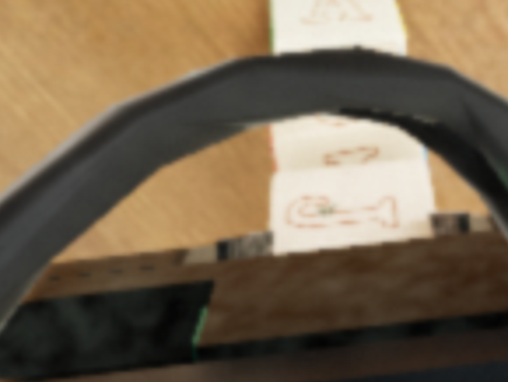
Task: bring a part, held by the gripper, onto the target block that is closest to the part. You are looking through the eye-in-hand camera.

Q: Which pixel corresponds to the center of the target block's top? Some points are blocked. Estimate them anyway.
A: (356, 187)
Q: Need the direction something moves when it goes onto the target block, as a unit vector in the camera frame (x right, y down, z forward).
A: [-0.14, -0.48, 0.87]
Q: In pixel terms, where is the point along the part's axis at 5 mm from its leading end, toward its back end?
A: (356, 238)
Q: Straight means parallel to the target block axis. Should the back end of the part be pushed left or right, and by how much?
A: Right, 4°
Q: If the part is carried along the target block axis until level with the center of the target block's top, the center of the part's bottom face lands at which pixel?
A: (354, 213)
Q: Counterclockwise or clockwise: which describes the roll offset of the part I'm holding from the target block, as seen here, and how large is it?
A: Clockwise, 3°.
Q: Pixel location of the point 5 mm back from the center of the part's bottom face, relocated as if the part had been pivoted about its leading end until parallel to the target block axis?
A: (358, 238)
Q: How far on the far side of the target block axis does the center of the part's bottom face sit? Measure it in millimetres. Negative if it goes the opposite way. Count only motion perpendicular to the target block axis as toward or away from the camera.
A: +6.3
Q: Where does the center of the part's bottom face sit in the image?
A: (355, 221)
